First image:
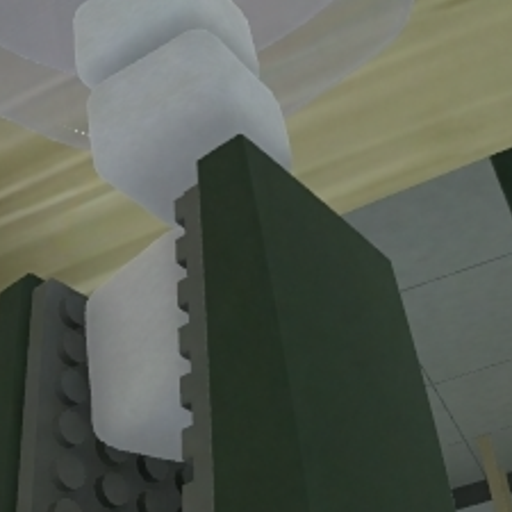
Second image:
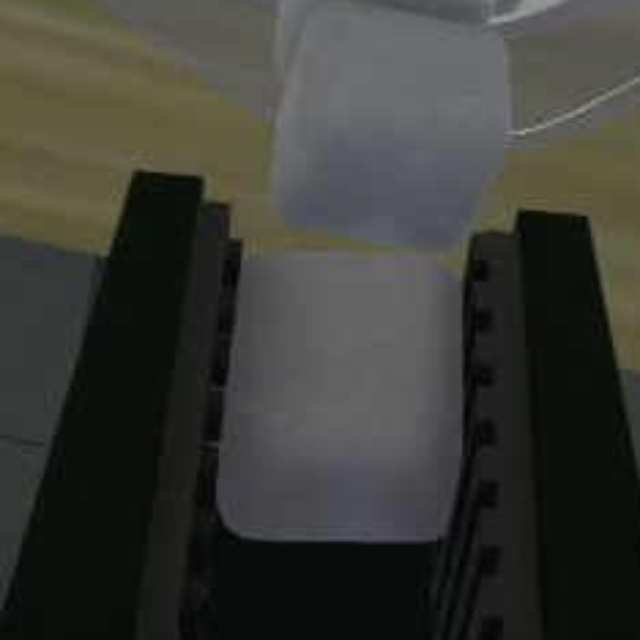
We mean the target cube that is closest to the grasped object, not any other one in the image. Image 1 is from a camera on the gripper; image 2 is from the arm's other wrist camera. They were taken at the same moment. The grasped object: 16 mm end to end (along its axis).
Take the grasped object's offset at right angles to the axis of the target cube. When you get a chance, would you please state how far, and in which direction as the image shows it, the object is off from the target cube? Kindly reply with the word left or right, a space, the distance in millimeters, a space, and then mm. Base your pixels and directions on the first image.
left 3.5 mm

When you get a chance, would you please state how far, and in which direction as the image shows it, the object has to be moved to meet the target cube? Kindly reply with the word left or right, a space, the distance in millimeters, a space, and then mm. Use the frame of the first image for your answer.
right 3.5 mm

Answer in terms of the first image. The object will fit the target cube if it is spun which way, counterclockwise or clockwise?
clockwise
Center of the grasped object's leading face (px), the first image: [176, 270]
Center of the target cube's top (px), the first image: [198, 180]
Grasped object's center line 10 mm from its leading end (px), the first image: [189, 366]
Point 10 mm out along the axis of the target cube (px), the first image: [213, 264]
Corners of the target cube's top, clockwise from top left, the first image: [91, 179], [220, 107], [298, 183], [179, 241]
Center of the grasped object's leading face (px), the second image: [347, 289]
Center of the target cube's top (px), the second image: [387, 194]
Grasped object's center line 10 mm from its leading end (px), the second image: [339, 419]
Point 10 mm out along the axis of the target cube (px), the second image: [383, 309]
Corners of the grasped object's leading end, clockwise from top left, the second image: [226, 237], [457, 238], [460, 339], [246, 337]
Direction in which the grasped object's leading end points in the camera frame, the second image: [0.06, -0.69, 0.72]
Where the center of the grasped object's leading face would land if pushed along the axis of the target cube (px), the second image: [352, 174]
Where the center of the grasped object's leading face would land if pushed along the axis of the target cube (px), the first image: [163, 186]
